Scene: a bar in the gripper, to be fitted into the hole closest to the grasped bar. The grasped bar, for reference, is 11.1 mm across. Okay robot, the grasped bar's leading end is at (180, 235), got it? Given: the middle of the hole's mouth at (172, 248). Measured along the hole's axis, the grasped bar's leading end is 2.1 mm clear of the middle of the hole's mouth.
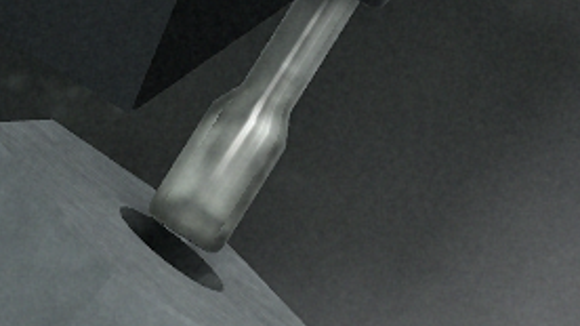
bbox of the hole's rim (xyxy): [119, 206, 223, 291]
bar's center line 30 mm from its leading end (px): (301, 41)
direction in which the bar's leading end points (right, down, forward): [-0.52, 0.85, -0.06]
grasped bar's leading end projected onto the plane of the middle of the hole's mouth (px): (169, 247)
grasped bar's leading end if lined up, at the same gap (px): (182, 236)
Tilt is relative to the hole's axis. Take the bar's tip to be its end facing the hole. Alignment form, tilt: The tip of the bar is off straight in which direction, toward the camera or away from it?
The tip is off straight by 12° toward the camera.
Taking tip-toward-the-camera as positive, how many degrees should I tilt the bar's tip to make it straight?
-12 degrees
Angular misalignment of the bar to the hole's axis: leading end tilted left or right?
right
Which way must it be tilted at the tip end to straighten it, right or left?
left
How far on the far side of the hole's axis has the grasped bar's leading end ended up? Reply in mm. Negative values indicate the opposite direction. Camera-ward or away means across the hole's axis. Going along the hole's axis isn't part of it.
-0.3
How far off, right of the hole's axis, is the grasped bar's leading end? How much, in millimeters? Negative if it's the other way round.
-0.3
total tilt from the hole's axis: 14 deg
